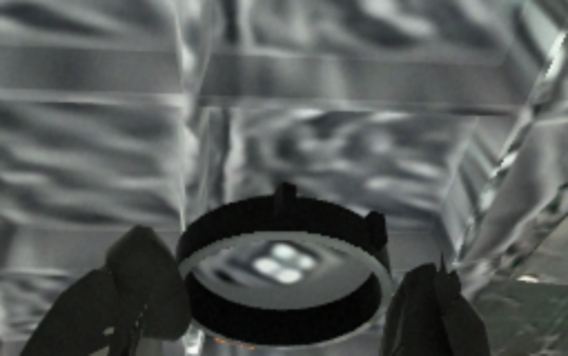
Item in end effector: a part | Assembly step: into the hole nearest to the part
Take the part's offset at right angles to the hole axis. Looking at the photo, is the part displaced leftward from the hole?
Yes

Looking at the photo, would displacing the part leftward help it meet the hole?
No

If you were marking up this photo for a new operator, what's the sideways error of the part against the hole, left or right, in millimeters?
Left, 15 mm

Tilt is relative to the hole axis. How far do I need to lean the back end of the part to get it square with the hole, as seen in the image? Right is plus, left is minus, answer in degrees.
4.1°

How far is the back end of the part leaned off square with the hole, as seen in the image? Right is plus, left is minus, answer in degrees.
-4.1°

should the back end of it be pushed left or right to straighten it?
right

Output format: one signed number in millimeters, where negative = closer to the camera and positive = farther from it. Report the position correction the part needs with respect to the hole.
-3

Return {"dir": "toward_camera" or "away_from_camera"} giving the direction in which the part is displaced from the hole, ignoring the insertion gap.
{"dir": "away_from_camera"}

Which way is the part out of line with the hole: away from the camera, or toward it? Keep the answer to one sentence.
It is out of line away from the camera.
